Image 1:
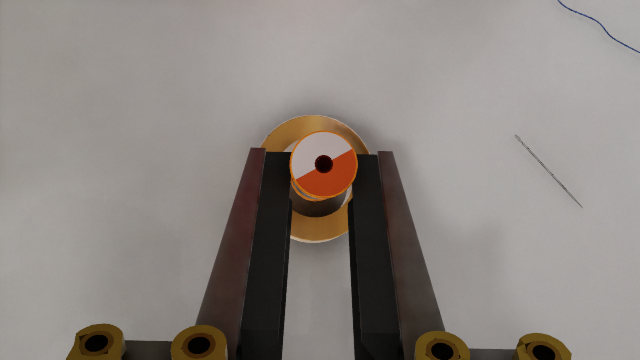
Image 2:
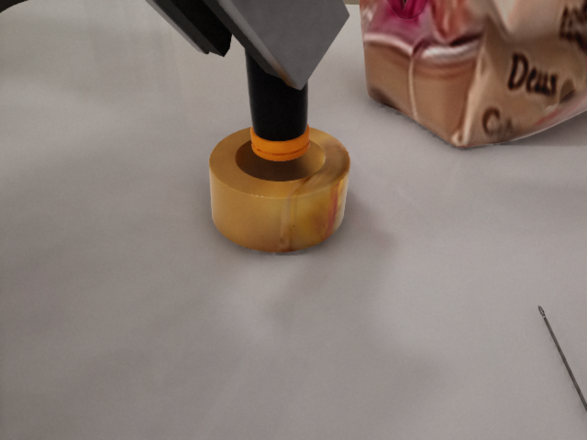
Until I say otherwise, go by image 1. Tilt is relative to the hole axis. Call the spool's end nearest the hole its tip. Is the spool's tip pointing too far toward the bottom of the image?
No
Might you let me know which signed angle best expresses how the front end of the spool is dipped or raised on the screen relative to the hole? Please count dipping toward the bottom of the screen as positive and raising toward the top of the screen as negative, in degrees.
-4°
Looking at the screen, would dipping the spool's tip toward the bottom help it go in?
Yes
